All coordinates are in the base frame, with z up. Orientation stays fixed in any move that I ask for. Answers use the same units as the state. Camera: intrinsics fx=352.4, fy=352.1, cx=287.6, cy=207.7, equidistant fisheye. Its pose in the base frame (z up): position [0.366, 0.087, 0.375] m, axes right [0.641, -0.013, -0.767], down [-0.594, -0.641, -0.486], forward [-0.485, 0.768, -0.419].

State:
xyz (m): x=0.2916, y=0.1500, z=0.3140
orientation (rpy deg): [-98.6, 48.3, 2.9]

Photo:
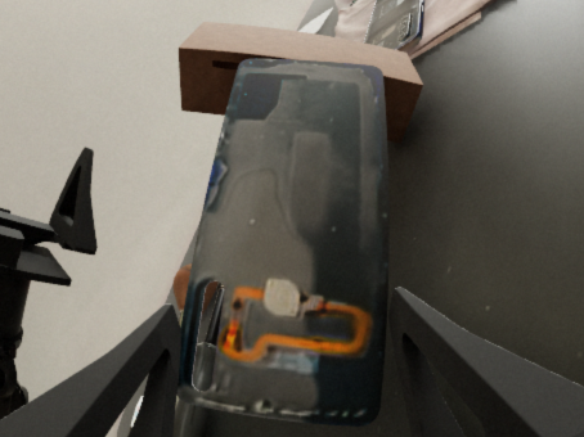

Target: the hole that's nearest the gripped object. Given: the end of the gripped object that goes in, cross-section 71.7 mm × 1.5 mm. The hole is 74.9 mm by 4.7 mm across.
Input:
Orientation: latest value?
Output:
[-98.6, 48.3, 2.9]
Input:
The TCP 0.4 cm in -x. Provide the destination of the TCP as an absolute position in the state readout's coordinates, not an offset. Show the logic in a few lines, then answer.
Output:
Now at x=0.2916, y=0.1500, z=0.3140
Move by x=-0.0040, y=0.0000, z=0.0000
x: 0.2916 - 0.0040 = 0.2876
y: 0.1500 + 0.0000 = 0.1500
z: 0.3140 + 0.0000 = 0.3140
Answer: x=0.2876, y=0.1500, z=0.3140
